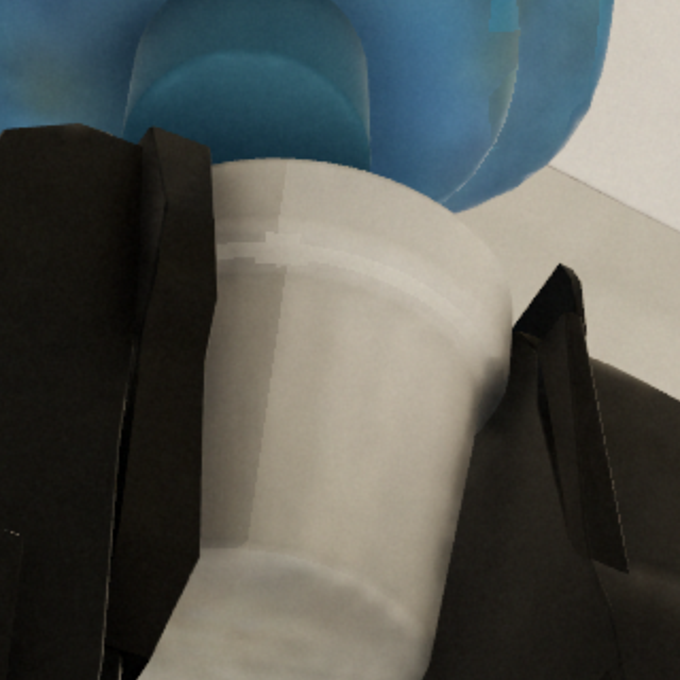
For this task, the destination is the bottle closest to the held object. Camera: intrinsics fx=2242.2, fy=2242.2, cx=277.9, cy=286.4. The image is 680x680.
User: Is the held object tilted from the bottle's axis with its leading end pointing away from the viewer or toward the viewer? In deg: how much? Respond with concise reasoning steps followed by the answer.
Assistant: Leading end at x=302, y=294
20 mm back along its center line: x=260, y=584
If it were straight, that would be at x=302, y=496
The difference has a component of 105.0 px away from the viewer
At about 15.13 px/mm, that's 105.0 / 15.13 = 6.9 mm
Its tail end leans asin(6.9 / 20) = 20° that way, so its leading end points toward the viewer
So: Toward, 20 degrees

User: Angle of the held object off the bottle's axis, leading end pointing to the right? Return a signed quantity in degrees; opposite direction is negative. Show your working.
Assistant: Leading end at x=302, y=294
20 mm back along its center line: x=260, y=584
If it were straight, that would be at x=302, y=496
The difference has a component of 39.6 px to the left
At about 19.0 px/mm, that's 39.6 / 19.0 = 2.1 mm
Its tail end leans asin(2.1 / 20) = 6° that way, so its leading end points to the right
So: 6

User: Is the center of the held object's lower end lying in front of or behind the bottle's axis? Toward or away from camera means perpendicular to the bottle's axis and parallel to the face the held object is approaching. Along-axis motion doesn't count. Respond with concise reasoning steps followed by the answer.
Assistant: Leading end at x=302, y=294, bottle at x=244, y=166
Gap along the axis ≈ 7.7 mm
Pushed straight on, it lands at x=302, y=230
Its miss has a component of 61.9 px away from the viewer
Scale that way ≈ 14.21 px/mm
Offset = 61.9 / 14.21 = 4.4 mm
So: Behind

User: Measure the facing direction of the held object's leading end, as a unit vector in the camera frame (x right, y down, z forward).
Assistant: [0.12, -0.78, 0.62]

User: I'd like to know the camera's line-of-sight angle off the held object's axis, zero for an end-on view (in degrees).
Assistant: 52 degrees
